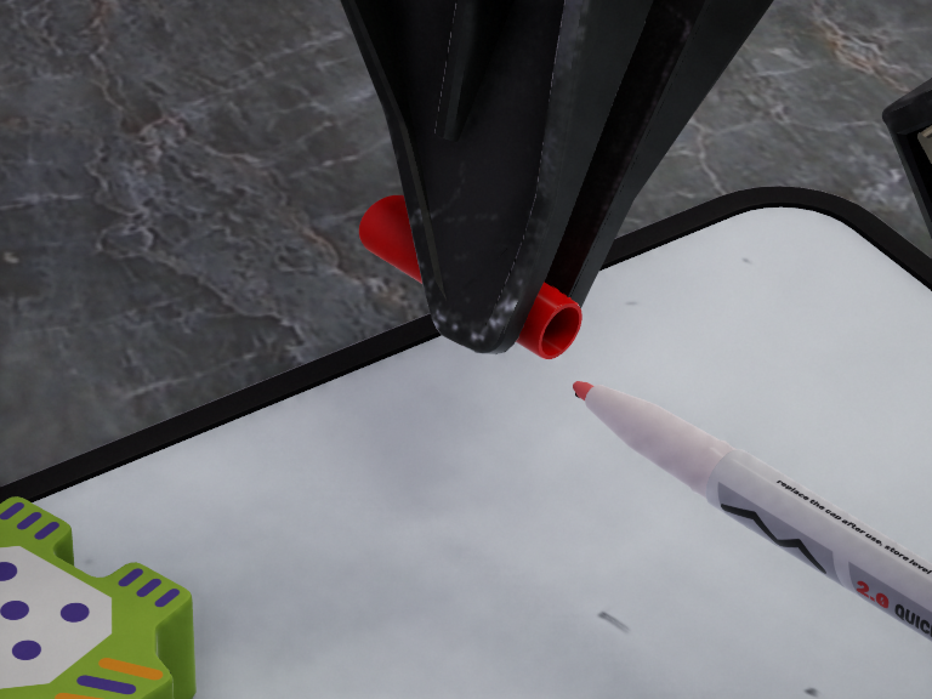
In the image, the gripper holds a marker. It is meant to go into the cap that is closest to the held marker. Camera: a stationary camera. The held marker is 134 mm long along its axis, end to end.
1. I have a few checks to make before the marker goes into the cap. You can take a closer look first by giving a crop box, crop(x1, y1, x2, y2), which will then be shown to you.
crop(470, 220, 760, 510)
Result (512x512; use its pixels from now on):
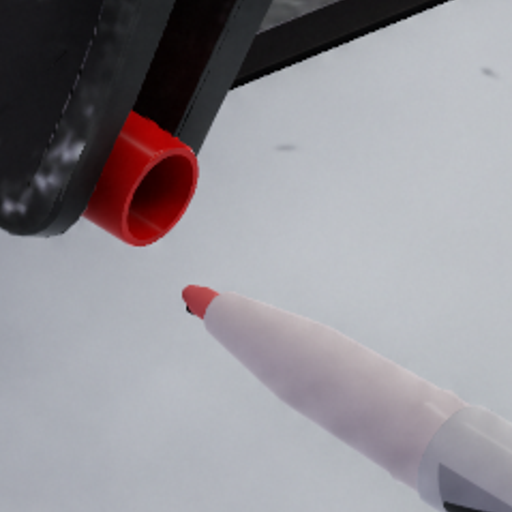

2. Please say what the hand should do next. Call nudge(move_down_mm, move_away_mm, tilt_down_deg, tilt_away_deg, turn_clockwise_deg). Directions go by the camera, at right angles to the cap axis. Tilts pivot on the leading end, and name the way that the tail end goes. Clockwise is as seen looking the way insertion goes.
nudge(-6.0, -3.1, 1, 1, 0)

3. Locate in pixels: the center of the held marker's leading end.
(184, 291)

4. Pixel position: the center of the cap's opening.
(160, 197)

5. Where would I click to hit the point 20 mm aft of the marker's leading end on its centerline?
(346, 389)

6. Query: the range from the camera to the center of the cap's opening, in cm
56.6 cm

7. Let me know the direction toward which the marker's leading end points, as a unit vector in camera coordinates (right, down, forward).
[-0.71, -0.44, 0.55]

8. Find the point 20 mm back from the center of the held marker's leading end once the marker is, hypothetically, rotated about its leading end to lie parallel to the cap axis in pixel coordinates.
(346, 394)

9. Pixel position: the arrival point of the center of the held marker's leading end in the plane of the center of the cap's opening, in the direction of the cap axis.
(139, 262)
